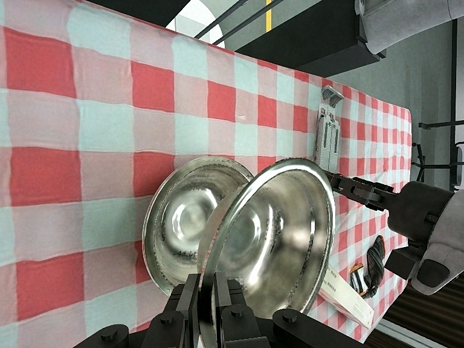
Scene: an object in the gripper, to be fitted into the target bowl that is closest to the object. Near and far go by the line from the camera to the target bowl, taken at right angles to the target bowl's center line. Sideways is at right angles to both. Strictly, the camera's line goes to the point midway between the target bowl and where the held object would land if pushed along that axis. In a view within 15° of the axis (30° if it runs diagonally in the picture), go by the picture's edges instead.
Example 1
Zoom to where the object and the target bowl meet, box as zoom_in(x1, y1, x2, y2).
zoom_in(80, 98, 330, 348)
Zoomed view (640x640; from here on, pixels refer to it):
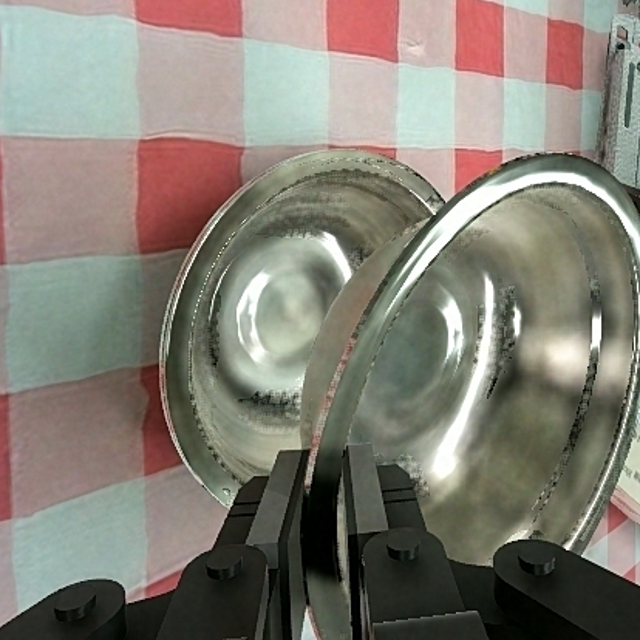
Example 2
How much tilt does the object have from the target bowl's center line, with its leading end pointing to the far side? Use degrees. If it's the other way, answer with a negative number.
-5
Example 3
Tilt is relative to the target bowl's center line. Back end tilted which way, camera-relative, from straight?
Away from the camera.
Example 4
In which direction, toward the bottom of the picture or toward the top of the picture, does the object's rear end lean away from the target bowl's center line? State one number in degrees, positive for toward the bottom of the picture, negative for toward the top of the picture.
+6
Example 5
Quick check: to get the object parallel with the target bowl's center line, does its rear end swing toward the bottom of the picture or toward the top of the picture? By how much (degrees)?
Up, 6°
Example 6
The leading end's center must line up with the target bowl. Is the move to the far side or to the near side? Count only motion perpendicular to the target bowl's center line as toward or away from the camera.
Far side
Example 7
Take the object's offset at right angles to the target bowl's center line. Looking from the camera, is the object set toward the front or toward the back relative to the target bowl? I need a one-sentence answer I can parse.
It is set toward the front.
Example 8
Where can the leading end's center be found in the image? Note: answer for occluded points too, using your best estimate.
(409, 357)
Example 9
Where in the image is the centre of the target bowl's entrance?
(349, 336)
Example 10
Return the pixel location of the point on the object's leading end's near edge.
(324, 330)
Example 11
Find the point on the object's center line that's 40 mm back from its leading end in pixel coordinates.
(516, 412)
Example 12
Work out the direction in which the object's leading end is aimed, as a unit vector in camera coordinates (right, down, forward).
[-0.66, -0.15, 0.73]
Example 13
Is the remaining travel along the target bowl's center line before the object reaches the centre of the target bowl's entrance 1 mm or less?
No
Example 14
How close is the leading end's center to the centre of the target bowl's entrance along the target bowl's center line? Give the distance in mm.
39.0 mm
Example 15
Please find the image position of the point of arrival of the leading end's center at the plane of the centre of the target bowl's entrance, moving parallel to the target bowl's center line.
(335, 332)
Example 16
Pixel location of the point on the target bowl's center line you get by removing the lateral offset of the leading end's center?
(423, 361)
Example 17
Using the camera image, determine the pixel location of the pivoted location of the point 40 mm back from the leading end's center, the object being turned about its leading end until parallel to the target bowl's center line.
(514, 394)
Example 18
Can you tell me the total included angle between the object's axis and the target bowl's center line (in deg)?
8°
